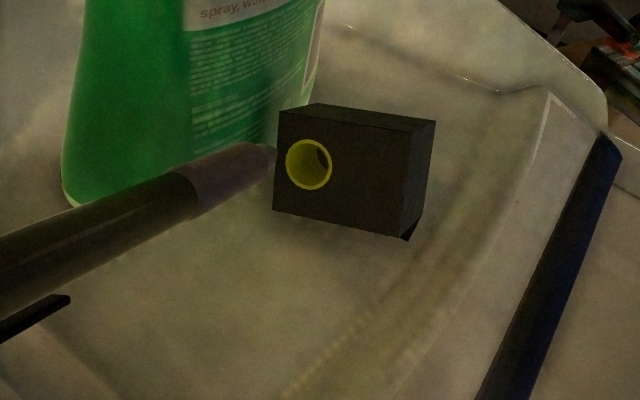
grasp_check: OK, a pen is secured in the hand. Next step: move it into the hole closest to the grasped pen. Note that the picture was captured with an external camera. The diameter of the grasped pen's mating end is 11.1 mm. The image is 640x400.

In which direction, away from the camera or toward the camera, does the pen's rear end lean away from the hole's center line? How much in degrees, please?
toward, 2.8 degrees
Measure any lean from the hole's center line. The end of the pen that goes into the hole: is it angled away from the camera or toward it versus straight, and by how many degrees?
Away from the camera, 2.8°
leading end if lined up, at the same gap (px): [286, 174]
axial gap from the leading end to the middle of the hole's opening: 14.3 mm
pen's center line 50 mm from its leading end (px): [169, 200]
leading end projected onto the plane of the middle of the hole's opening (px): [296, 144]
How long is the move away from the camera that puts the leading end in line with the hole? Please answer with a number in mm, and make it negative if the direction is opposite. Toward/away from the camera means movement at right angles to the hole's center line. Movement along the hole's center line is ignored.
-1.2
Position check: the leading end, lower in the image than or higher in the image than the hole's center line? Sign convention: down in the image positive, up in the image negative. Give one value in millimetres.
-6.6
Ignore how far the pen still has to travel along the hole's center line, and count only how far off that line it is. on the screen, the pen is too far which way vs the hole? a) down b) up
b
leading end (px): [273, 152]
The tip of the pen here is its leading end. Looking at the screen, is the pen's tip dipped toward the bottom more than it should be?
No
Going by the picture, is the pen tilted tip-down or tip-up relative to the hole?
tip-up
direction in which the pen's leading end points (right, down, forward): [0.33, -0.25, 0.91]
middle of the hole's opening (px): [308, 164]
